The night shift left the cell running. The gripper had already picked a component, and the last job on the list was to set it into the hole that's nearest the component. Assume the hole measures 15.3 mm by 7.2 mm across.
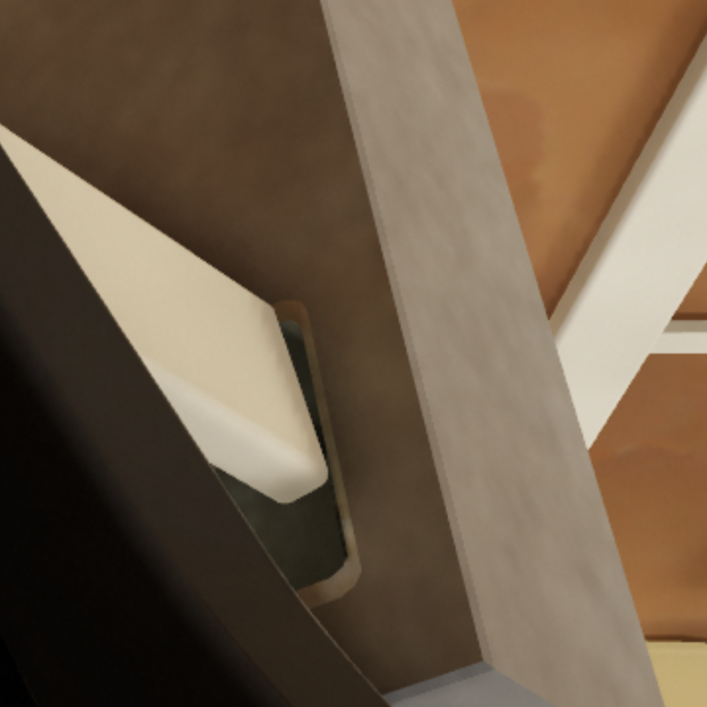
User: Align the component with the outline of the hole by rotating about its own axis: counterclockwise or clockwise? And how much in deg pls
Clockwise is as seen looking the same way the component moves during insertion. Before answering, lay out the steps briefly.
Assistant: Across its leading end, its midline runs from (254, 419) to (306, 390)
Matched to the hole, that would run from (254, 416) to (307, 393)
So it's rolled about 6° counterclockwise
Final answer: 6 degrees clockwise
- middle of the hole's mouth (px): (266, 459)
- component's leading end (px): (280, 405)
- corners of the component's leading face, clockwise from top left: (227, 332), (277, 303), (338, 484), (284, 513)
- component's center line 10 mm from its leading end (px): (170, 336)
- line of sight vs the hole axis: 39 degrees
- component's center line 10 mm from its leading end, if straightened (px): (172, 333)
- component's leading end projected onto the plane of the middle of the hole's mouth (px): (290, 411)
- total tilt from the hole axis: 1 degree
